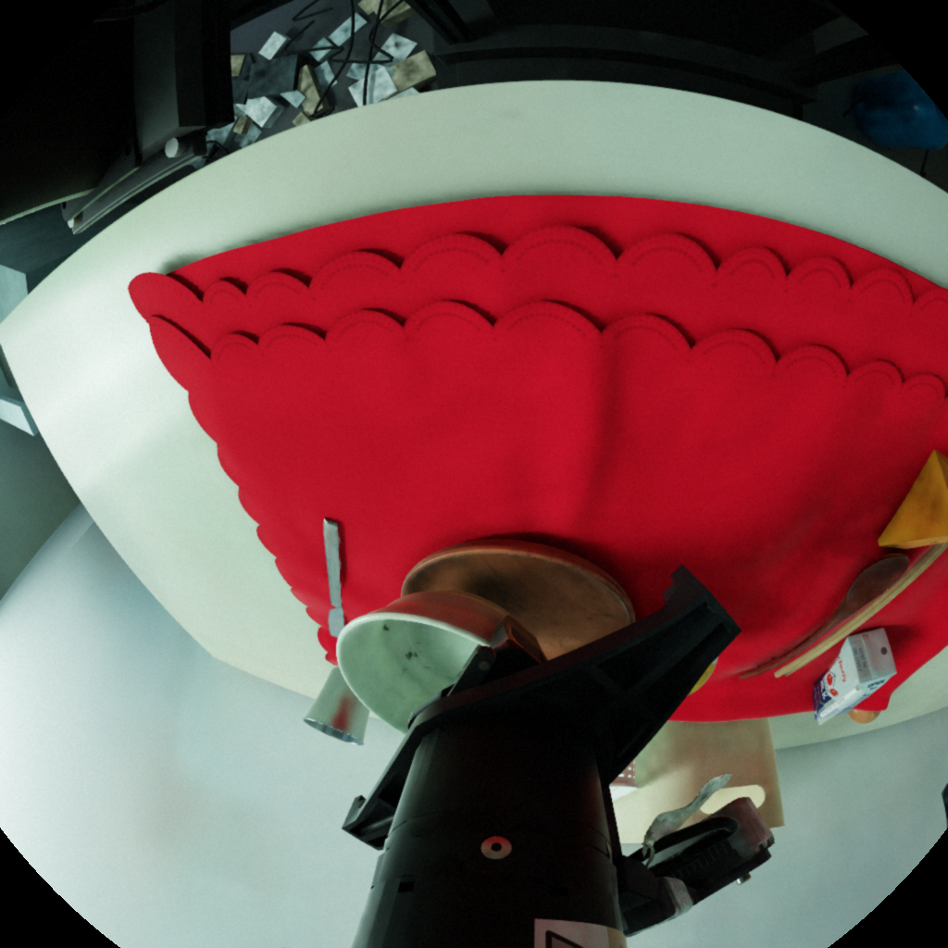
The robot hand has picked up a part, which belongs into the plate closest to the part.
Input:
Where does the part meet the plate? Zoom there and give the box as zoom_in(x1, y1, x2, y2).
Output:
zoom_in(240, 290, 740, 790)
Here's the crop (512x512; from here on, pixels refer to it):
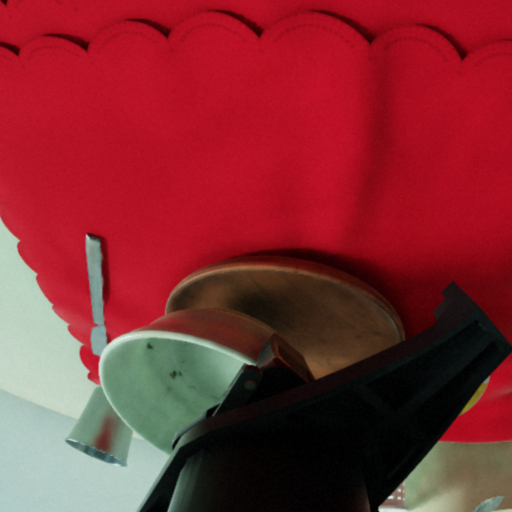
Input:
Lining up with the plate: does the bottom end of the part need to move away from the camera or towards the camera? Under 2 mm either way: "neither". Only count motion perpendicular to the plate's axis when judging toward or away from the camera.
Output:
Towards
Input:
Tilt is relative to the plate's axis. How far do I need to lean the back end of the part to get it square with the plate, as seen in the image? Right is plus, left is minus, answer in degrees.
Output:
7°
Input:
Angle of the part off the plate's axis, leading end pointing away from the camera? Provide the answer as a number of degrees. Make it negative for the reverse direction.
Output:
15
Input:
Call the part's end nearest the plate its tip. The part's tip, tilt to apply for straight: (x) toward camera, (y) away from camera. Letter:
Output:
x
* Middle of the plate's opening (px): (281, 345)
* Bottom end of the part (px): (231, 359)
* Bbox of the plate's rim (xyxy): [169, 270, 399, 393]
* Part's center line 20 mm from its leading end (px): (220, 382)
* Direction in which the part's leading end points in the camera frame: [0.31, -0.38, 0.87]
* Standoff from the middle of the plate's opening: 13 mm
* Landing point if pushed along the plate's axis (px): (236, 341)
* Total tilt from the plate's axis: 16°
